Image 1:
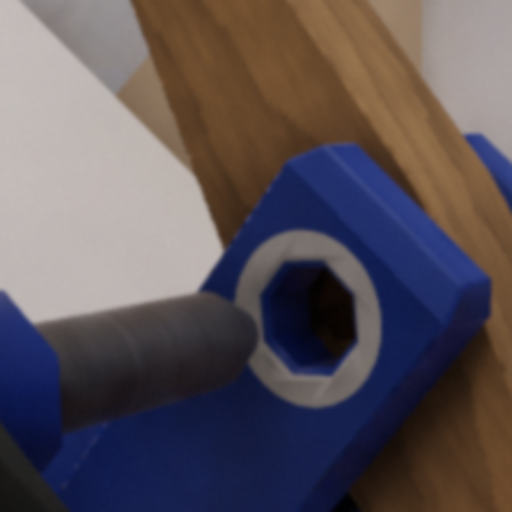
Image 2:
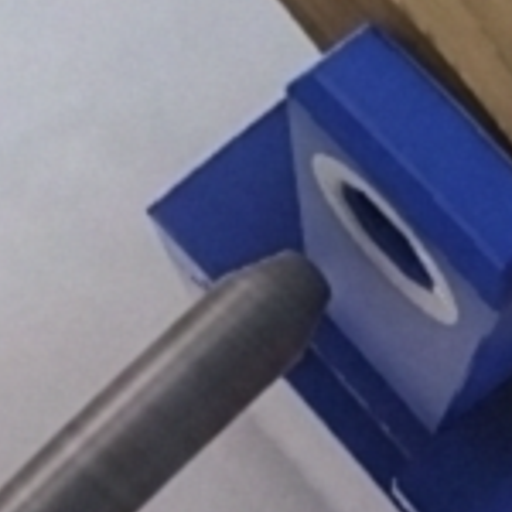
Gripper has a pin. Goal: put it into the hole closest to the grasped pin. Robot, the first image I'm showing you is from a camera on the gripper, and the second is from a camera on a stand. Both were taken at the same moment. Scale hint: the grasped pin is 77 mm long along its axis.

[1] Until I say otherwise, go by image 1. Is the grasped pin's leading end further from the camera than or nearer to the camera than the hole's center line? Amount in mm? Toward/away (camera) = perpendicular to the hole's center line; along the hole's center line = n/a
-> Further, 4 mm
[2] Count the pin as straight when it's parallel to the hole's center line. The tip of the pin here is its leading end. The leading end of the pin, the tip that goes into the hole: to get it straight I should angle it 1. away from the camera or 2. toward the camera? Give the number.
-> 2
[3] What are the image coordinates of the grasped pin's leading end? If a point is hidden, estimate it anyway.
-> (236, 333)
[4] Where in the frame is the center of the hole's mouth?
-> (306, 318)
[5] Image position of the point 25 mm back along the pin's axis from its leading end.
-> (60, 376)
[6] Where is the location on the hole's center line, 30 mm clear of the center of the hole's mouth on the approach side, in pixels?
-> (62, 376)
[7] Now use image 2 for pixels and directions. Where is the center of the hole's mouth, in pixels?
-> (385, 238)
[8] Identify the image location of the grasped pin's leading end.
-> (311, 272)
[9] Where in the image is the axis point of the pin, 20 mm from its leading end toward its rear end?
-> (107, 462)
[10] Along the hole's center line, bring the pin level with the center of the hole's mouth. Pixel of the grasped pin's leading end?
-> (364, 229)
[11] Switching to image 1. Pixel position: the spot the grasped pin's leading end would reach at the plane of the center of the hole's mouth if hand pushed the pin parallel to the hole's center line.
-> (271, 325)
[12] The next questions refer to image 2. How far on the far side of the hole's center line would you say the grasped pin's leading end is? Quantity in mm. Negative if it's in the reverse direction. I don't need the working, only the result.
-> +3
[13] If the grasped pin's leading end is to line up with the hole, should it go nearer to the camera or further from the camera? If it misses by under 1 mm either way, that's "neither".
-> Nearer
